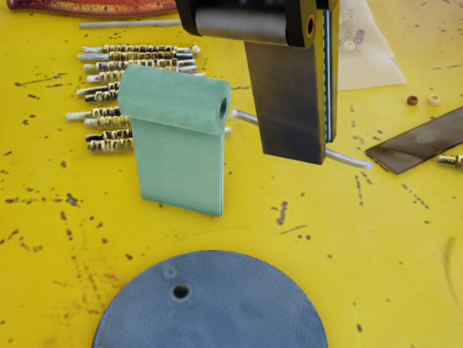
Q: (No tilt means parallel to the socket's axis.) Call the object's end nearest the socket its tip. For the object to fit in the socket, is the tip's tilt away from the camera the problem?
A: No

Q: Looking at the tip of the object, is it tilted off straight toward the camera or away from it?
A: Toward

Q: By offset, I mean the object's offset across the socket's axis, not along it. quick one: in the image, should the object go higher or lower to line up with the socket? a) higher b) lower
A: a

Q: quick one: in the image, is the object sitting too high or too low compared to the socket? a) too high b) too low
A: b

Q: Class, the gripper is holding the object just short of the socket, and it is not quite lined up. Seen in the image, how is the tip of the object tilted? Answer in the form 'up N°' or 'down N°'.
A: up 11.0°

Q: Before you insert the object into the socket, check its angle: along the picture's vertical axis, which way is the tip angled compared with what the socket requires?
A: Up
